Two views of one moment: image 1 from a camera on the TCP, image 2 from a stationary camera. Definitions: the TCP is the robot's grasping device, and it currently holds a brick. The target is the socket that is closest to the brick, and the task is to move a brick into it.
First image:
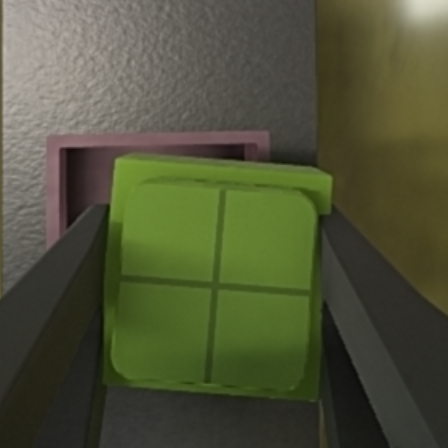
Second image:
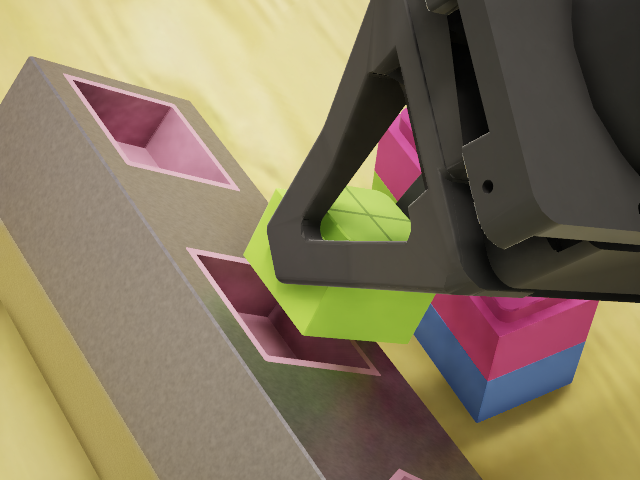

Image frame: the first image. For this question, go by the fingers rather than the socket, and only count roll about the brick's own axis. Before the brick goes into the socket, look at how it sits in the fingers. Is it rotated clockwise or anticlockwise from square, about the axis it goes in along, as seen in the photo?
It's rotated clockwise from square.
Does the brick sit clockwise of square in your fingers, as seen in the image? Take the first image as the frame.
Yes
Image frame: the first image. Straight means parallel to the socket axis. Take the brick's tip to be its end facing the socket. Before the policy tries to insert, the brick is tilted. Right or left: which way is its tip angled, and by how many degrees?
Right, 7 degrees
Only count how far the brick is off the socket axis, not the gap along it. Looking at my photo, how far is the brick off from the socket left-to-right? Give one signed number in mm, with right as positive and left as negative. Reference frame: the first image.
+9.1 mm
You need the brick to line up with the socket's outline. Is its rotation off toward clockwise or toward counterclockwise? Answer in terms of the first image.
It's off toward clockwise.
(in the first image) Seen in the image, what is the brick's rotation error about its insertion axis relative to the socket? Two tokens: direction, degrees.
clockwise 5
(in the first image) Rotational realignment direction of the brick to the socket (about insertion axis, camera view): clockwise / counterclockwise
counterclockwise
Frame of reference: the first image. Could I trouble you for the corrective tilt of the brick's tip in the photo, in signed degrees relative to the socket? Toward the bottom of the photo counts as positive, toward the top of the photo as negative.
-4°
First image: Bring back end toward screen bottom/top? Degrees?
Toward screen bottom, 4°
